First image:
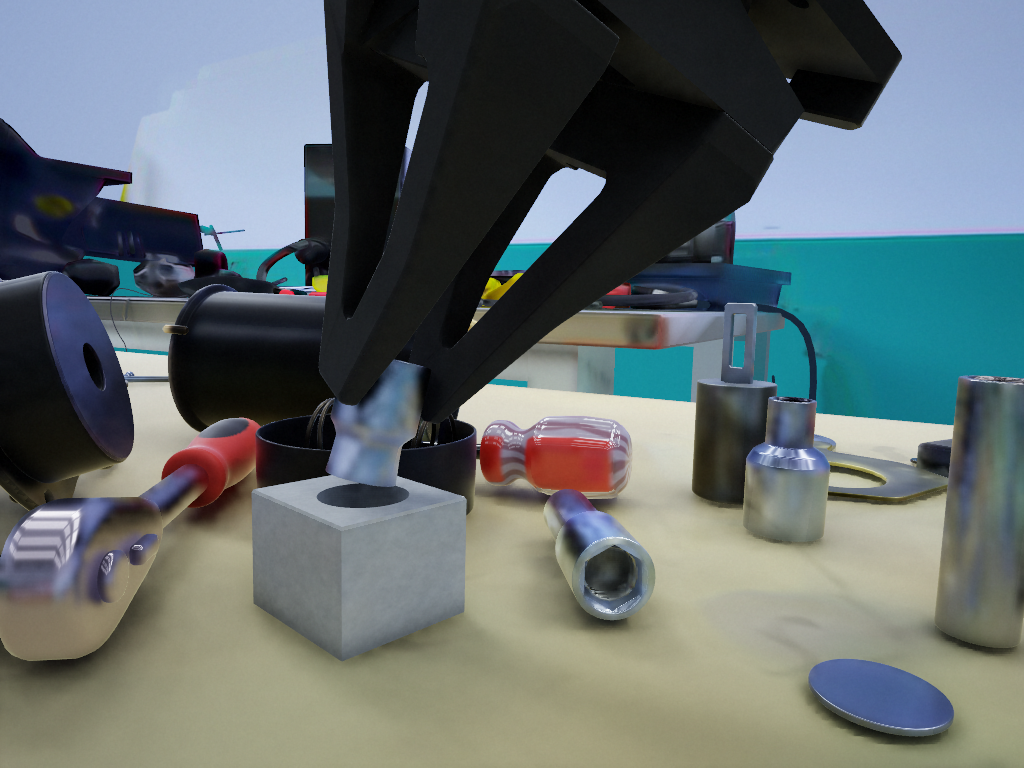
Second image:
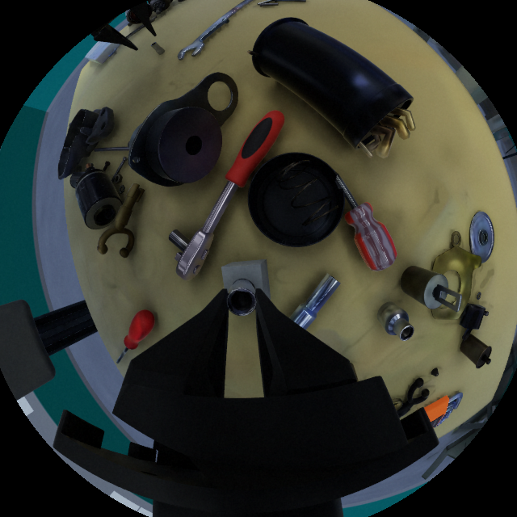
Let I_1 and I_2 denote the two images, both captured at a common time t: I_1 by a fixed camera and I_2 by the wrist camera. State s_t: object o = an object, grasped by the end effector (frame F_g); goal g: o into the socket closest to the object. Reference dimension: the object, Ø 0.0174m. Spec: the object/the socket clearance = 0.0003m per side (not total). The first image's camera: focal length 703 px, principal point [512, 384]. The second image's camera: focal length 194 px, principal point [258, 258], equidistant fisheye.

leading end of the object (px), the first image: [360, 478]
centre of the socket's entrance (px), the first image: [363, 494]
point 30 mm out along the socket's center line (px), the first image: [363, 344]
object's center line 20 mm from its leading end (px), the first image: [384, 382]
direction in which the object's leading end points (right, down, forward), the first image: [-0.23, 0.97, -0.04]
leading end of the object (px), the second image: [242, 289]
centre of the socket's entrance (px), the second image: [243, 290]
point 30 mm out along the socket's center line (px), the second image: [228, 305]
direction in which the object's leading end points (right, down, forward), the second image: [-0.05, -0.15, 0.99]
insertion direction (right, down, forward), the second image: [0.21, -0.13, 0.97]
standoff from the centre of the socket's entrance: 2.9 mm
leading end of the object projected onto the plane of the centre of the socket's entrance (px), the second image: [243, 288]
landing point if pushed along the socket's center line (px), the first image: [360, 492]

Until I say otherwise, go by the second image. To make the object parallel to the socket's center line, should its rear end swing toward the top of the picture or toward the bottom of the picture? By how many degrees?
up, 1°

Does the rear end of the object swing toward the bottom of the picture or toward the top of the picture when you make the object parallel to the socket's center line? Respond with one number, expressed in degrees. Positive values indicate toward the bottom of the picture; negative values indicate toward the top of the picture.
-1

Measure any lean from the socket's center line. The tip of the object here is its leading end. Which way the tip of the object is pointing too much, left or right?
It points too much to the left.

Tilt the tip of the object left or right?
Right

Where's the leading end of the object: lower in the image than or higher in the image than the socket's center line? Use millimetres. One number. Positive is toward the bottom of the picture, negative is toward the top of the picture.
-2.1

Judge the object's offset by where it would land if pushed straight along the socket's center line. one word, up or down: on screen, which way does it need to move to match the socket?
down

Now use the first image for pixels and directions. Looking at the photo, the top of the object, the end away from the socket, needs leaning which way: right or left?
left

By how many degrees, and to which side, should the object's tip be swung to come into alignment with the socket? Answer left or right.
14 degrees, right
